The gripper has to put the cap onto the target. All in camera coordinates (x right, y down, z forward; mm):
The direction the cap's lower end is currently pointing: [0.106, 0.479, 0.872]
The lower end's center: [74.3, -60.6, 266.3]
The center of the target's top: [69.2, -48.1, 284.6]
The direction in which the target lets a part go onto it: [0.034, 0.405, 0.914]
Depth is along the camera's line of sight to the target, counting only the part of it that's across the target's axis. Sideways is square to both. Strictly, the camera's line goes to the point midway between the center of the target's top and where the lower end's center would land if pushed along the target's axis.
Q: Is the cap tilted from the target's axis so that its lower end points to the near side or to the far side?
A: Near side

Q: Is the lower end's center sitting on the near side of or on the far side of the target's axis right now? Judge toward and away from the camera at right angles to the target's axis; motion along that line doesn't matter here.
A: Far side

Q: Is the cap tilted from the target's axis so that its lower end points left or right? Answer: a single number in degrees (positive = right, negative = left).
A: 6

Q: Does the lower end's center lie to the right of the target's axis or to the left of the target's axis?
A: Right
